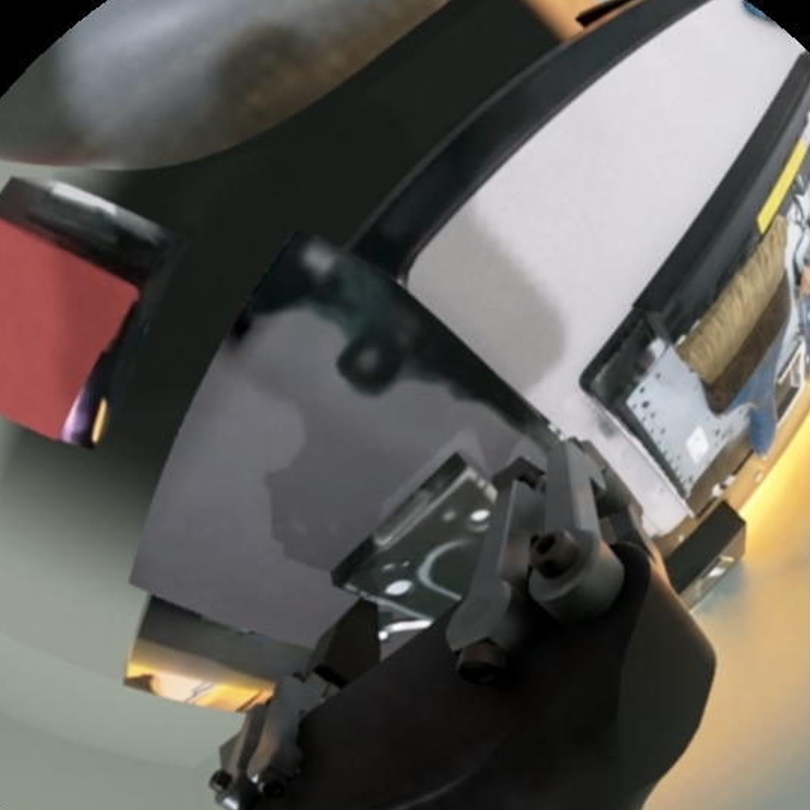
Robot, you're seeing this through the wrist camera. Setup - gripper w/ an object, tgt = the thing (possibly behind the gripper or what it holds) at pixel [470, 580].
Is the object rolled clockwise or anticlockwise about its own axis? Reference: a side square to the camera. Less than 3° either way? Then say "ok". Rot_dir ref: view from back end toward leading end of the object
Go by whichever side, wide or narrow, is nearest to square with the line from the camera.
anticlockwise

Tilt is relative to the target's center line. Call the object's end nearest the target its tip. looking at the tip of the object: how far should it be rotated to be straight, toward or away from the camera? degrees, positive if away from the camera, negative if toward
-4.8°

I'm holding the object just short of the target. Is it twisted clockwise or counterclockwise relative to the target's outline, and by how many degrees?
Clockwise, 1.9 degrees.

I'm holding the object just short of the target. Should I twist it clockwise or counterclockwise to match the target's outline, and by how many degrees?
Counterclockwise, 1.9 degrees.

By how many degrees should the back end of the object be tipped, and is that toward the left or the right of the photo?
2.3°, toward the left.

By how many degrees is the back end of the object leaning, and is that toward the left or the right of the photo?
2.3°, toward the right.

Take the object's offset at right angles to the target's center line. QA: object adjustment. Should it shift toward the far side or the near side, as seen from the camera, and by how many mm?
Far side, 31.5 mm

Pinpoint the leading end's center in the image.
(457, 560)

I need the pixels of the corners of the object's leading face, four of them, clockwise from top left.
(330, 571), (455, 451), (554, 546), (458, 629)

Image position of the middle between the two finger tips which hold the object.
(432, 539)

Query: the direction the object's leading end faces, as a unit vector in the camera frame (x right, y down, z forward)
[-0.33, -0.46, 0.83]

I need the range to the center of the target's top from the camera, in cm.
20.9 cm

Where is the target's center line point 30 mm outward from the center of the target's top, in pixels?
(493, 625)

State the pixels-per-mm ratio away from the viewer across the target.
1.0

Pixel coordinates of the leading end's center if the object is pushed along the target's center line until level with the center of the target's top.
(452, 550)

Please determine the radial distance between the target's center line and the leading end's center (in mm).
31.5
